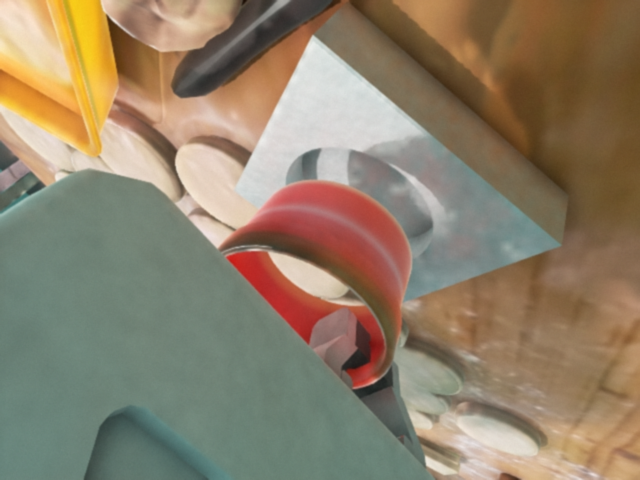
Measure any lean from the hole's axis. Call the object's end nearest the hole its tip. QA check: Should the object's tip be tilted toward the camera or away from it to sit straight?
The tip should be tilted 14° toward the camera.
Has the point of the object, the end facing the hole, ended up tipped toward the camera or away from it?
Away from it
